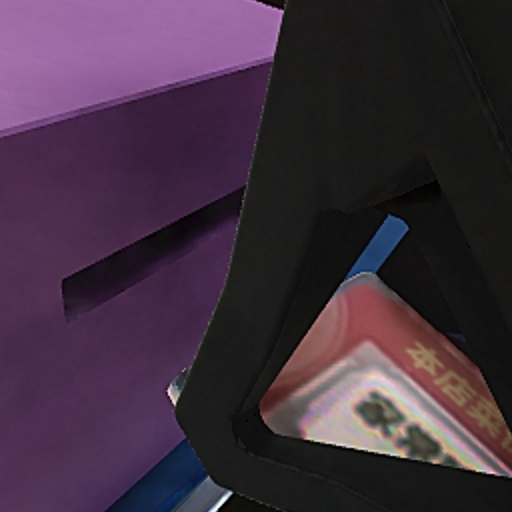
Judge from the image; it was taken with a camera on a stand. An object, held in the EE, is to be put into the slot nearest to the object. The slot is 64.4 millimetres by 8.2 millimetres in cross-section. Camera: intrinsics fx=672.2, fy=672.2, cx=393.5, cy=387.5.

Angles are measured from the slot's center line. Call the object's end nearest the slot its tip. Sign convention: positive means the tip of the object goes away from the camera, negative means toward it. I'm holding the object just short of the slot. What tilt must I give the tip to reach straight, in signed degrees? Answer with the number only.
3.6
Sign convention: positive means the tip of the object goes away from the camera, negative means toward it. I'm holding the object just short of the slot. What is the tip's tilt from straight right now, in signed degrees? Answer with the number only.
-3.6
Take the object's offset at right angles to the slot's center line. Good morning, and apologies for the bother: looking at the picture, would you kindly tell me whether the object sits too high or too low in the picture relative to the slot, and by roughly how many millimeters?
Too low, by 8.7 mm
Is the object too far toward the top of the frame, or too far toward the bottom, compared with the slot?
Too far toward the bottom
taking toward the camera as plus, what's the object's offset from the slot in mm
-4.3 mm
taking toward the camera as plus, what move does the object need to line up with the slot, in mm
+4.3 mm
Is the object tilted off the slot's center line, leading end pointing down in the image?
No
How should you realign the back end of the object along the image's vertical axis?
Tilt it up
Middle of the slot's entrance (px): [194, 231]
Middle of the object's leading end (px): [282, 319]
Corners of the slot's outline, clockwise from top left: [60, 280], [284, 164], [281, 199], [66, 325]
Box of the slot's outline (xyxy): [60, 164, 284, 325]
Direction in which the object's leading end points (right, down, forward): [-0.73, -0.68, 0.10]
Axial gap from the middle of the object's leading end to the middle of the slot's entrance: 21.4 mm
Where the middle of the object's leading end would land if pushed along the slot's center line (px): [188, 277]
